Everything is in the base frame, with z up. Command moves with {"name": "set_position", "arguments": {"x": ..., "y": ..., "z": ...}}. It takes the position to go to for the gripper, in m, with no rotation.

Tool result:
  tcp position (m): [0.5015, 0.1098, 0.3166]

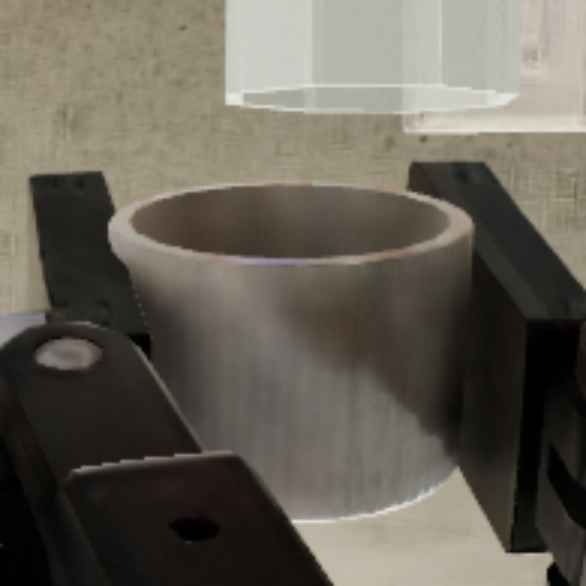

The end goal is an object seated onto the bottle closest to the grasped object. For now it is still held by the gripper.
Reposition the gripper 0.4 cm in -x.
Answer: {"name": "set_position", "arguments": {"x": 0.4975, "y": 0.1098, "z": 0.3166}}
